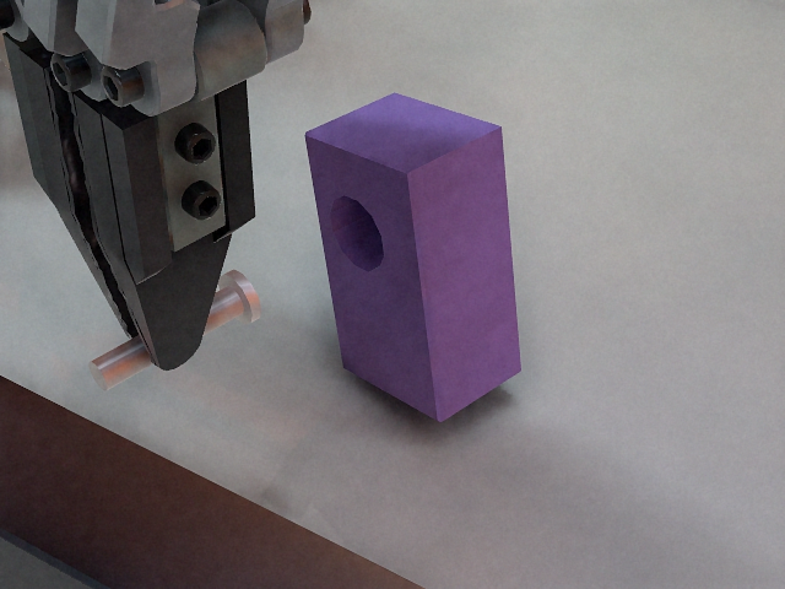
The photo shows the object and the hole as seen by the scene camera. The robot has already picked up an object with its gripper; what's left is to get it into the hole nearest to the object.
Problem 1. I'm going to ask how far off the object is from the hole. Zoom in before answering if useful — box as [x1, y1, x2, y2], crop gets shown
[80, 50, 540, 510]
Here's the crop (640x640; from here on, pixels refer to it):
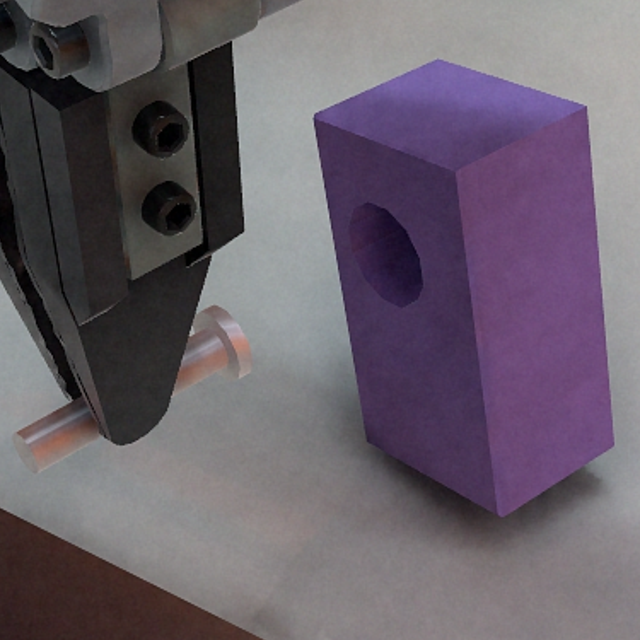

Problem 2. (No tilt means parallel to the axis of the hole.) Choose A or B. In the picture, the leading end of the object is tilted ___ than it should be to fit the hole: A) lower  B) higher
B

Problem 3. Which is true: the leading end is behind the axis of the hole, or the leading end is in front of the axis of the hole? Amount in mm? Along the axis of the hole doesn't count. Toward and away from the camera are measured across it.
in front, 6.5 mm

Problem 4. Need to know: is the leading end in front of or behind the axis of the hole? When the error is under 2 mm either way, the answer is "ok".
in front

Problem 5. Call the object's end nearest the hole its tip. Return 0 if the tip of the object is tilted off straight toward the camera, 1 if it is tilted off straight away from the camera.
0
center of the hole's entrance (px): (385, 255)
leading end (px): (228, 339)
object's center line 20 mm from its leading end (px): (96, 413)
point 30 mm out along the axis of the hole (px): (209, 345)
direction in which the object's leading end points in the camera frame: [0.75, -0.45, 0.49]
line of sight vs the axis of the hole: 59°
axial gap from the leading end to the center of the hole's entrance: 30.3 mm
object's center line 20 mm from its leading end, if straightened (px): (95, 408)
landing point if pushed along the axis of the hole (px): (408, 247)
